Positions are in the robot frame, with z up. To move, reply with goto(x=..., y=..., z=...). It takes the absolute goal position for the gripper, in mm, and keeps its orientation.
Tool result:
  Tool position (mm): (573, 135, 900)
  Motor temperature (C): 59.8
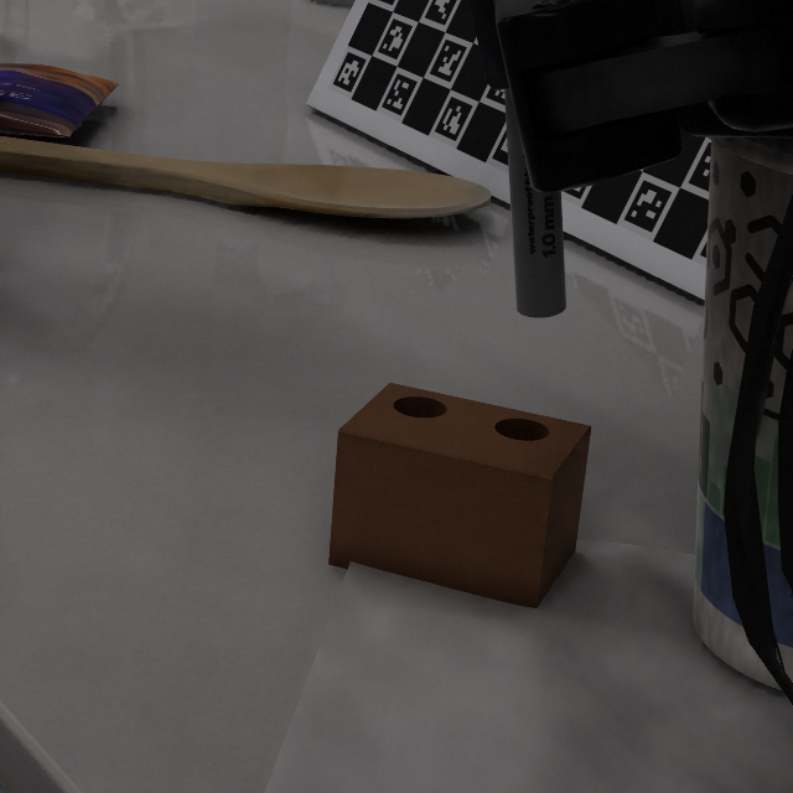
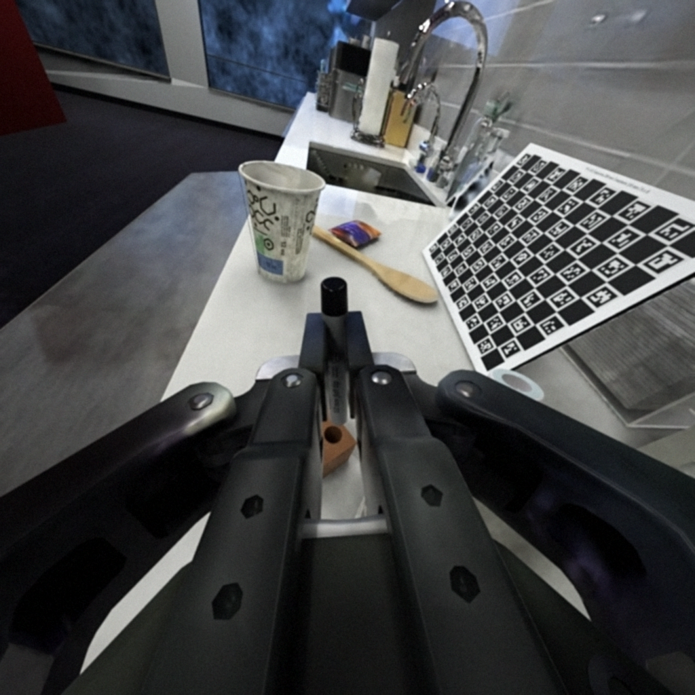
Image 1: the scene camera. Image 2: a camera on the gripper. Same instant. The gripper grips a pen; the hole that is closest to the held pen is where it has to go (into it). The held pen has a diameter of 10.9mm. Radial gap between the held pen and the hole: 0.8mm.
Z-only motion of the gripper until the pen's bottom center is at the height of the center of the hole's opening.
goto(x=573, y=135, z=869)
